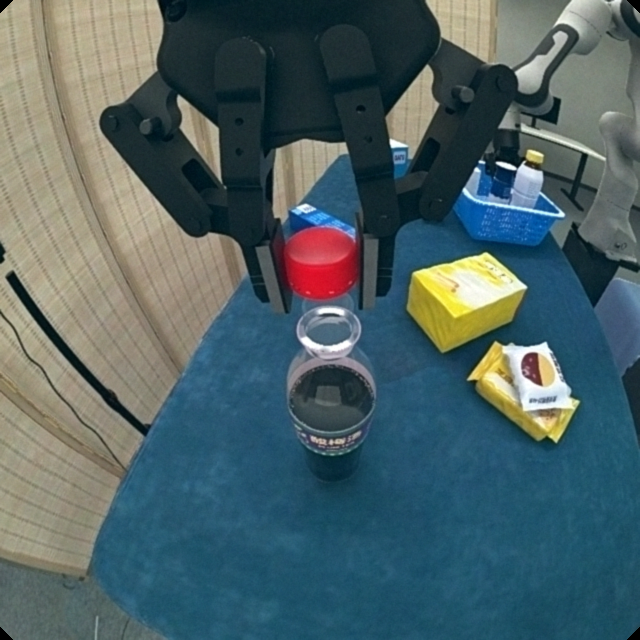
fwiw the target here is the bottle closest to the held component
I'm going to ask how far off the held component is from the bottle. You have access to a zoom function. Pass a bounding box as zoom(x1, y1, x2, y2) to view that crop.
zoom(270, 220, 400, 350)
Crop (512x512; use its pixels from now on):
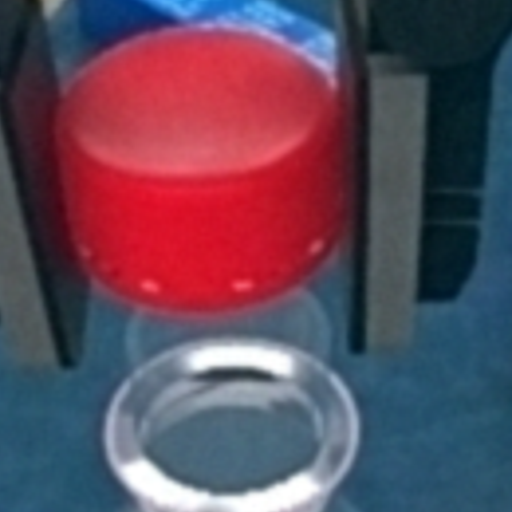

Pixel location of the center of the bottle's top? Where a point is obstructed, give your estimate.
(227, 332)

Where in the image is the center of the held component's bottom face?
(206, 217)

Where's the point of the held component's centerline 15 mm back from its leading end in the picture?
(196, 111)

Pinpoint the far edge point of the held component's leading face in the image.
(202, 133)

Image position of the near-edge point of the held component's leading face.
(210, 315)

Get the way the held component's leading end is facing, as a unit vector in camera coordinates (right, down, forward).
[0.07, 0.64, 0.77]

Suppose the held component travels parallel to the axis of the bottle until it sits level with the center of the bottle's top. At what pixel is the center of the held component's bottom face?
(212, 323)

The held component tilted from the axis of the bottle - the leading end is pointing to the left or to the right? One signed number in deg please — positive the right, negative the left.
1

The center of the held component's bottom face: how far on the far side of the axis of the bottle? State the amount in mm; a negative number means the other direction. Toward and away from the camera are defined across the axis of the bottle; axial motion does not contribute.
2

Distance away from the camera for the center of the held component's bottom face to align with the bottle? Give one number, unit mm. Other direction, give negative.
-2

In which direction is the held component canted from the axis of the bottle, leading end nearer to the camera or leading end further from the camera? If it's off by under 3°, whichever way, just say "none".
further

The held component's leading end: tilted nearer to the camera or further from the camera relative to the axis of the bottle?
further
